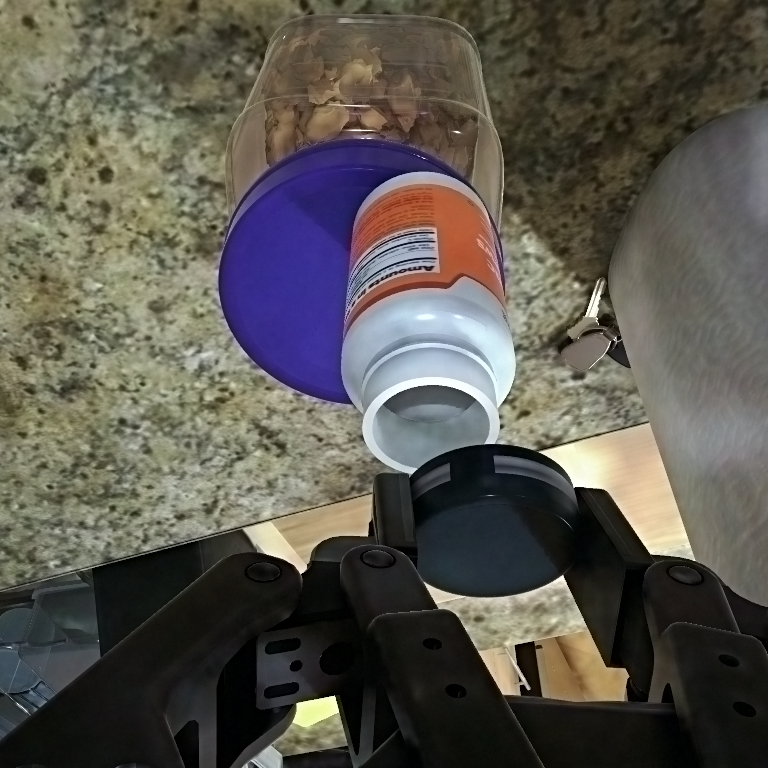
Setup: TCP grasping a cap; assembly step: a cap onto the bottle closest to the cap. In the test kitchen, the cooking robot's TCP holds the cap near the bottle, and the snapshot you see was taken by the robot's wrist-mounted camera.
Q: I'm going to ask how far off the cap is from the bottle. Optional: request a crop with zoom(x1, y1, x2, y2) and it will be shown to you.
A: zoom(250, 250, 660, 660)
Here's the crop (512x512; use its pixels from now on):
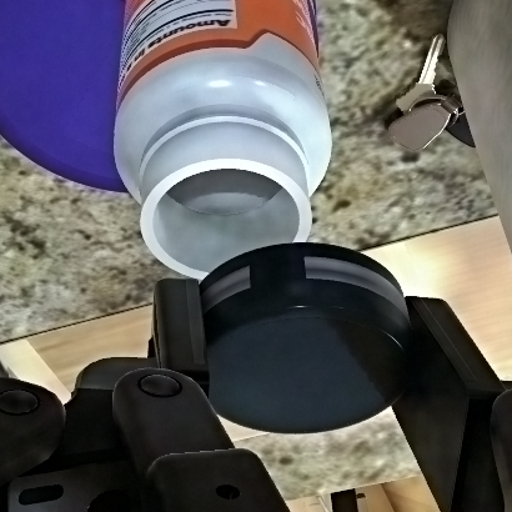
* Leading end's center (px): (295, 312)
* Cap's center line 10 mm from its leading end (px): (299, 358)
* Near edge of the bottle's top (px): (219, 158)
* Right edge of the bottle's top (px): (312, 217)
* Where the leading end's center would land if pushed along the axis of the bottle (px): (282, 195)
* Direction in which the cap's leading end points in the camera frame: [0.02, -0.69, 0.72]
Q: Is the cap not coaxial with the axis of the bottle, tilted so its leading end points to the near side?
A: Yes
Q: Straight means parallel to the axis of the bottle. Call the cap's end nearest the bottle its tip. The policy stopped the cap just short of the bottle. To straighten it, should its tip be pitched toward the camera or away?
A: Its tip should be pitched away from the camera.
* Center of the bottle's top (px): (225, 223)
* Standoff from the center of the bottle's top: 31.2 mm
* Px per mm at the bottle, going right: 4.7
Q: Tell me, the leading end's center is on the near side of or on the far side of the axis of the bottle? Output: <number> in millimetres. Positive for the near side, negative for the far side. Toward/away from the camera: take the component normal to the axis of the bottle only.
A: +7.0
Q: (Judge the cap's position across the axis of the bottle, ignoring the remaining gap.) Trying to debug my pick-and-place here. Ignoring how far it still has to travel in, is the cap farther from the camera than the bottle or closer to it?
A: Closer
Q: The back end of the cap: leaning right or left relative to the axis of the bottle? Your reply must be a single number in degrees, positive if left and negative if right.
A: 0
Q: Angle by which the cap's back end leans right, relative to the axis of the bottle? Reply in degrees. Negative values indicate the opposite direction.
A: 0
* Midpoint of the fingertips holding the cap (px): (293, 333)
